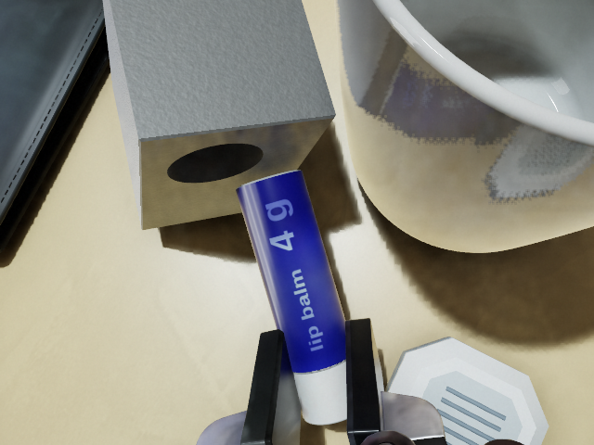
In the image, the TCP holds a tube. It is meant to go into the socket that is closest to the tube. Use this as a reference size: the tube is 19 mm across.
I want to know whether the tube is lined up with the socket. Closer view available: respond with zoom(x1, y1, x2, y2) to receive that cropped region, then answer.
zoom(60, 105, 400, 445)
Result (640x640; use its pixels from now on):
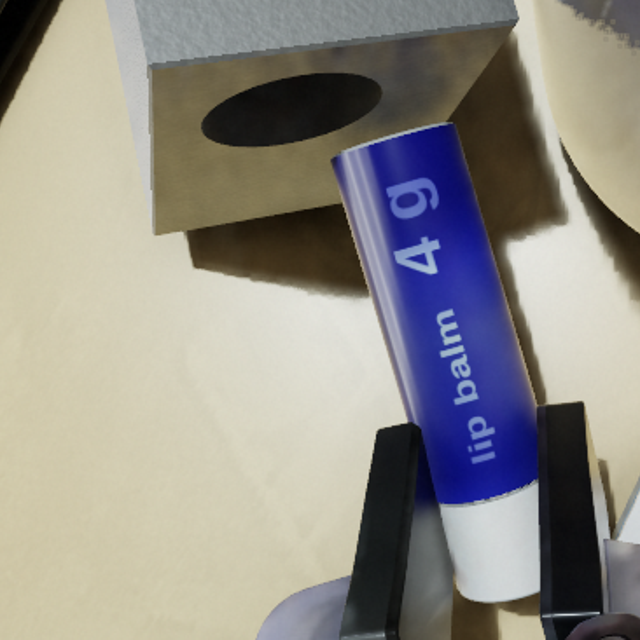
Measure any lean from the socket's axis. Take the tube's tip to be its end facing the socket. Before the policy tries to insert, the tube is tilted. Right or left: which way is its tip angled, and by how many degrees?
Left, 2 degrees
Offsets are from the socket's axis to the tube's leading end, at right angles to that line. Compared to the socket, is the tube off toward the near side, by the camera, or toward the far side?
Toward the far side, 9.6 mm.
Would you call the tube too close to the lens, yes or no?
No
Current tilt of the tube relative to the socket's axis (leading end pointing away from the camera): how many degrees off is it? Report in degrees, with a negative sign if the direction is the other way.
-14
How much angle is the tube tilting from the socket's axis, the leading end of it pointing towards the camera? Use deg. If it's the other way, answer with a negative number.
14
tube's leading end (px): (392, 138)
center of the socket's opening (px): (293, 112)
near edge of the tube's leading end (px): (394, 133)
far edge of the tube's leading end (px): (389, 143)
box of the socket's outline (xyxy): [201, 72, 382, 147]
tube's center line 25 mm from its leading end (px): (440, 302)
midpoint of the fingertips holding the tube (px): (491, 463)
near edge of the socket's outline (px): (280, 79)
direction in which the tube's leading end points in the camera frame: [-0.28, -0.96, -0.03]
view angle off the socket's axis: 70°
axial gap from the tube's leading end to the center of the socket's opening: 3.9 mm
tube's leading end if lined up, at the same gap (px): (299, 139)
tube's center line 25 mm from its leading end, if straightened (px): (435, 303)
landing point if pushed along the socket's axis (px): (385, 114)
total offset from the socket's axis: 15.8 mm
